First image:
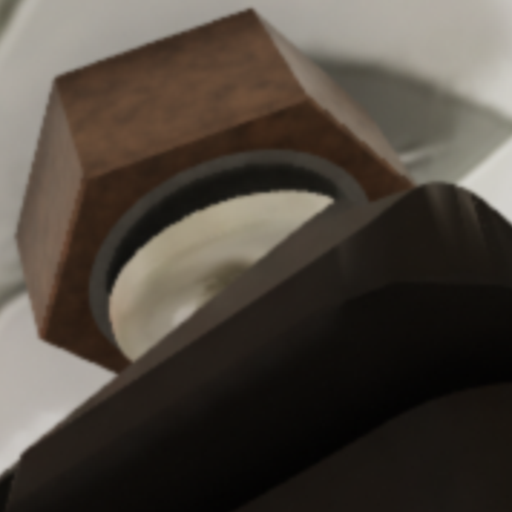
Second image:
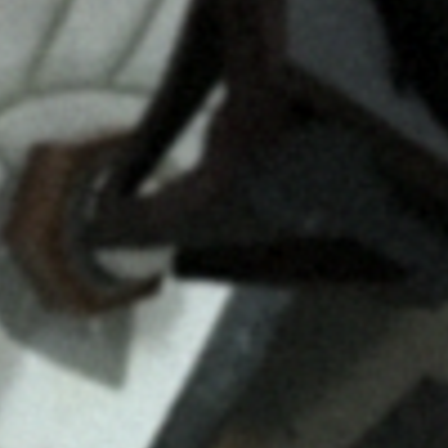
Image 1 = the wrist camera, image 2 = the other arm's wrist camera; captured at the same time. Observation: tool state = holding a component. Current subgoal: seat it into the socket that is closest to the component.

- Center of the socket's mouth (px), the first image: (235, 269)
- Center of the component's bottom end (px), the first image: (238, 276)
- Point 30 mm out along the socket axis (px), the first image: (331, 476)
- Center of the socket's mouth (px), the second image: (119, 222)
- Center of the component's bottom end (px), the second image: (137, 212)
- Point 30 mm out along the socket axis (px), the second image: (197, 232)
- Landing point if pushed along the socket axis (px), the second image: (127, 211)
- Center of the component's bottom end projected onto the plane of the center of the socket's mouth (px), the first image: (227, 250)
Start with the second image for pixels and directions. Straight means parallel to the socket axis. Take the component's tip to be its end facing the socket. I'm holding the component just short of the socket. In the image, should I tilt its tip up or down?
Down
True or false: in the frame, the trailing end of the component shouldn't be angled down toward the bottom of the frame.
True
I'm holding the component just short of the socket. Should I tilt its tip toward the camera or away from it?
Toward the camera.
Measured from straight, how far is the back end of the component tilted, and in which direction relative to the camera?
7°, toward the camera
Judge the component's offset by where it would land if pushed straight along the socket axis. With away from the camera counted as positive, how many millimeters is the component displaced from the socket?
2.1 mm
